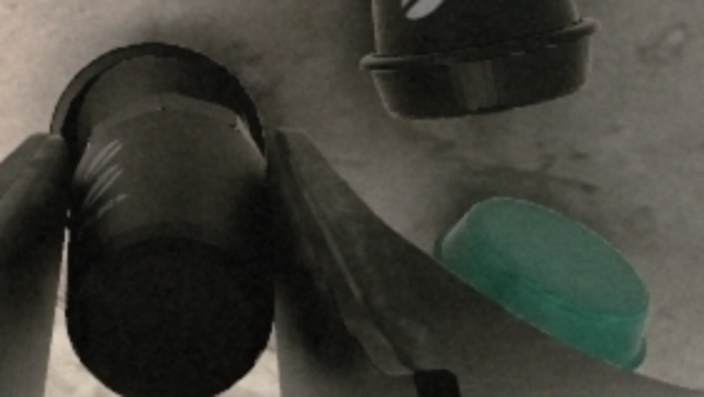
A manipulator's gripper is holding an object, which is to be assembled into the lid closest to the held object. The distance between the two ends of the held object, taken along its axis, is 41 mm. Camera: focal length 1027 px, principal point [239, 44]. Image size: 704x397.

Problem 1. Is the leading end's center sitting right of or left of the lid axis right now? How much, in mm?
right, 4.1 mm
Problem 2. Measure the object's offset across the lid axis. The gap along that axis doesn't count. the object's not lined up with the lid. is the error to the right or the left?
to the right
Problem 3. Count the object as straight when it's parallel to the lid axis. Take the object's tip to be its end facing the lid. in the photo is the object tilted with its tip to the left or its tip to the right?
left
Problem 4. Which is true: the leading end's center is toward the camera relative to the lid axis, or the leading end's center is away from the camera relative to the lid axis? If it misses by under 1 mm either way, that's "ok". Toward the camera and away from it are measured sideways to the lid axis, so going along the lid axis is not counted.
ok
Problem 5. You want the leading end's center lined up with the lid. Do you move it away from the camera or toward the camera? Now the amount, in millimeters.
toward, 0.6 mm
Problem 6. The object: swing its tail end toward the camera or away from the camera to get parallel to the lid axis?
toward
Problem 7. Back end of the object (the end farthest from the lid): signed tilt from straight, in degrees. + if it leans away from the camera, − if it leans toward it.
3°
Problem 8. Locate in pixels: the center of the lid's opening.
[156, 149]
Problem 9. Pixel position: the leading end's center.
[172, 181]
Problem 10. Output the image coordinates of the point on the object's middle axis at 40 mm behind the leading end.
[170, 321]
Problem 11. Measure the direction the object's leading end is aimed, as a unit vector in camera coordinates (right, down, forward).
[-0.05, -0.30, 0.95]
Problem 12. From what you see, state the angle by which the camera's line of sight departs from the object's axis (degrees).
25 deg
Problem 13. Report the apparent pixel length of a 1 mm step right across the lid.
6.0
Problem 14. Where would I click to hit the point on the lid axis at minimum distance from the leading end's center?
[148, 170]
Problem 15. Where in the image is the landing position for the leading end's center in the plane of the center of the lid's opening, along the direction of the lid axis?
[178, 160]
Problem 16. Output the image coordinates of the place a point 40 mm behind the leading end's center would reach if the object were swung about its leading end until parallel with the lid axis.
[140, 295]
